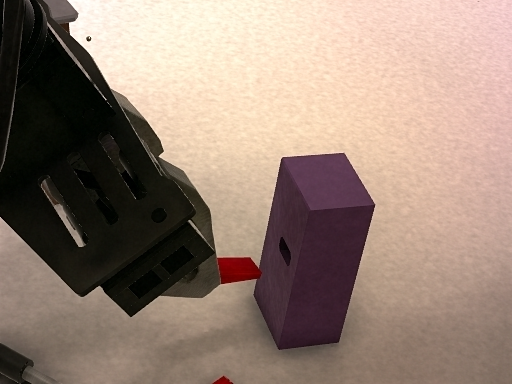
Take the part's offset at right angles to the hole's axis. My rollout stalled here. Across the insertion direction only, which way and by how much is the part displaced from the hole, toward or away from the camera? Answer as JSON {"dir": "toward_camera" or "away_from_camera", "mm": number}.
{"dir": "away_from_camera", "mm": 4.4}
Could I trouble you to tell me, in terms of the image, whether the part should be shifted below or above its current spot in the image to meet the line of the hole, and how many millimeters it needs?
Above, 5.9 mm
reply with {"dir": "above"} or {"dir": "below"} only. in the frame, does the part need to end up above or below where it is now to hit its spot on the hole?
{"dir": "above"}
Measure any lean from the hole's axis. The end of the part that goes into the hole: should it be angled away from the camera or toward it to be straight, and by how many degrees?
Toward the camera, 16°
